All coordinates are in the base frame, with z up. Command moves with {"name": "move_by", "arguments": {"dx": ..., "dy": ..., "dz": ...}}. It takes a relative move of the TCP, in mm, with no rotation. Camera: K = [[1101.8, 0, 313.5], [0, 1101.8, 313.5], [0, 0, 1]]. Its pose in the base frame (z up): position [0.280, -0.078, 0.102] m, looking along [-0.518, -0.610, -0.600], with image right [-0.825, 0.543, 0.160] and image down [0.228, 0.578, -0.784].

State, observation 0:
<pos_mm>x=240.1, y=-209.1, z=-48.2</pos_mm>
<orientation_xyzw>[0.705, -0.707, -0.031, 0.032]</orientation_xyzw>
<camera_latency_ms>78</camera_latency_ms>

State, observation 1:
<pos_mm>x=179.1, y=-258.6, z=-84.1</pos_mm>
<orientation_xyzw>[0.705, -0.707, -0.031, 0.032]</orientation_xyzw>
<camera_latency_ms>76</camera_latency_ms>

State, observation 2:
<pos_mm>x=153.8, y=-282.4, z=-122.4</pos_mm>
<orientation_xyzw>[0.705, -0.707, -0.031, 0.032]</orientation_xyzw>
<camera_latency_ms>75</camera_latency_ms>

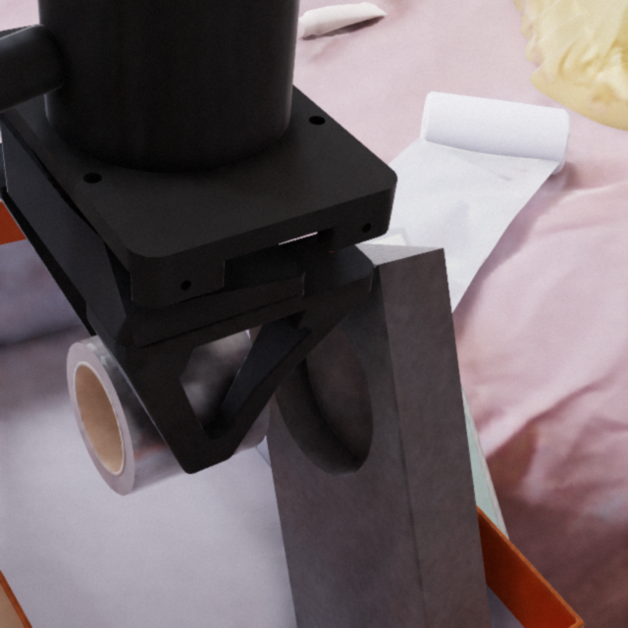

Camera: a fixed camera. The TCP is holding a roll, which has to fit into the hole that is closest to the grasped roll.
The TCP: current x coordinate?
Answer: 153.8

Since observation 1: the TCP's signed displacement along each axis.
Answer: x=-25.3, y=-23.8, z=-38.3

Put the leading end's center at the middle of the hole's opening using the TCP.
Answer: {"name": "move_by", "arguments": {"dx": -11.4, "dy": 26.9, "dz": 12.2}}
